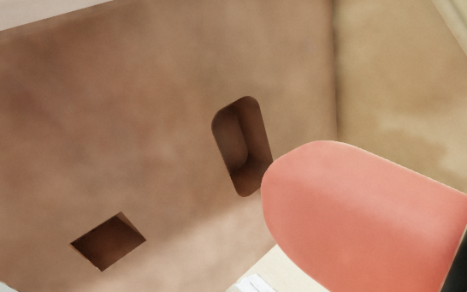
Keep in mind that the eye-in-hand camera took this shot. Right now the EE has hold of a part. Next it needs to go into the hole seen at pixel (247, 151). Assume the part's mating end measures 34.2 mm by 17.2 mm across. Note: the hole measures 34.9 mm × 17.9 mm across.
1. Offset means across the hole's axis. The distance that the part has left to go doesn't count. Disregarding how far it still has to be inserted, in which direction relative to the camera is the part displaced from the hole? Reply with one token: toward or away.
toward

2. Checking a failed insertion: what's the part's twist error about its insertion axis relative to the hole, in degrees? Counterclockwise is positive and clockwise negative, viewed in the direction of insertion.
-11°

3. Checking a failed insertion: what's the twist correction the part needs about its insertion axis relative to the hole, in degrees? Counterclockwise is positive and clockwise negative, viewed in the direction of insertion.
11°

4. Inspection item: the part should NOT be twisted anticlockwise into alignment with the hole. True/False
False
